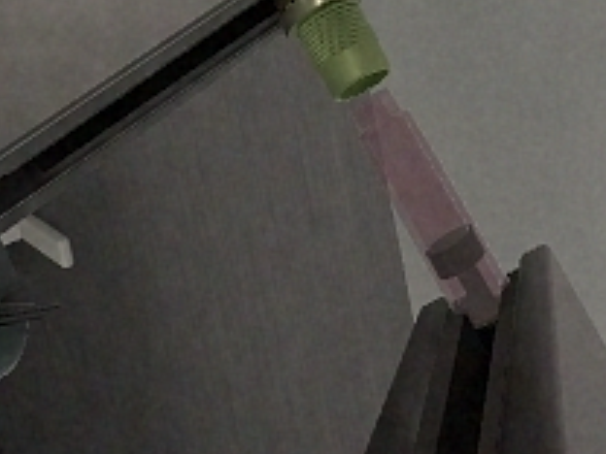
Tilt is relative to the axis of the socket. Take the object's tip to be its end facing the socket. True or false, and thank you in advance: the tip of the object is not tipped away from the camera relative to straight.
True

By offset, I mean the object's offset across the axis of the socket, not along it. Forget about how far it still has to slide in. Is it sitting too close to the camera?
Yes

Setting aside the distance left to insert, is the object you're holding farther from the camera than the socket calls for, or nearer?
Nearer

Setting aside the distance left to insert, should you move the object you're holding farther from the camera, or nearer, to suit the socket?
Farther
